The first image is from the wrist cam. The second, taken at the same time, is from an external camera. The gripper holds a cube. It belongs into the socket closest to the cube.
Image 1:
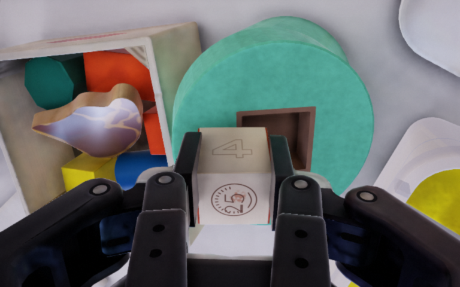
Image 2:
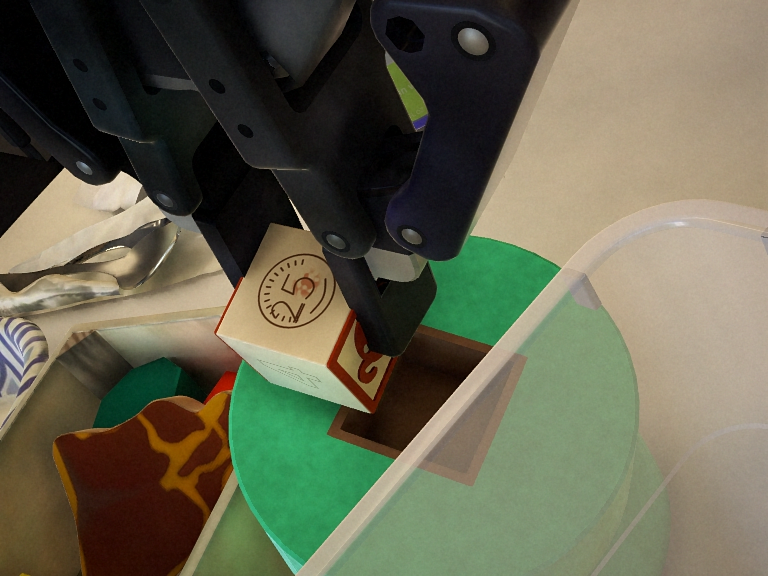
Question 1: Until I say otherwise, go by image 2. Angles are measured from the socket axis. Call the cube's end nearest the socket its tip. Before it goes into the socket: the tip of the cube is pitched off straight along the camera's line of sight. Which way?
Away from the lens
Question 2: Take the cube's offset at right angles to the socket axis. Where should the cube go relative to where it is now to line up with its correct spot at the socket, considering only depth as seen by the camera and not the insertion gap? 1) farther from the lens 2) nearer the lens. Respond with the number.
2
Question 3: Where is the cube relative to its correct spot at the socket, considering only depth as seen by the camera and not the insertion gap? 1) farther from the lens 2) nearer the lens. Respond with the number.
1
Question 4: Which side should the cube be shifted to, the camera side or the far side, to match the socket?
The camera side, 14.7 mm.
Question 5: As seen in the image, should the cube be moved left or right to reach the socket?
Right
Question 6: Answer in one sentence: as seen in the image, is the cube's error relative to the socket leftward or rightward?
Its error is leftward.
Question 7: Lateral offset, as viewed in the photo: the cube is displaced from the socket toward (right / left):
Left
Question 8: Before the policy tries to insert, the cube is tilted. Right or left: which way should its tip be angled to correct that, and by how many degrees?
Left, 12 degrees
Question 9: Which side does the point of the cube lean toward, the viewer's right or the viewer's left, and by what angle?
The viewer's right, 12°
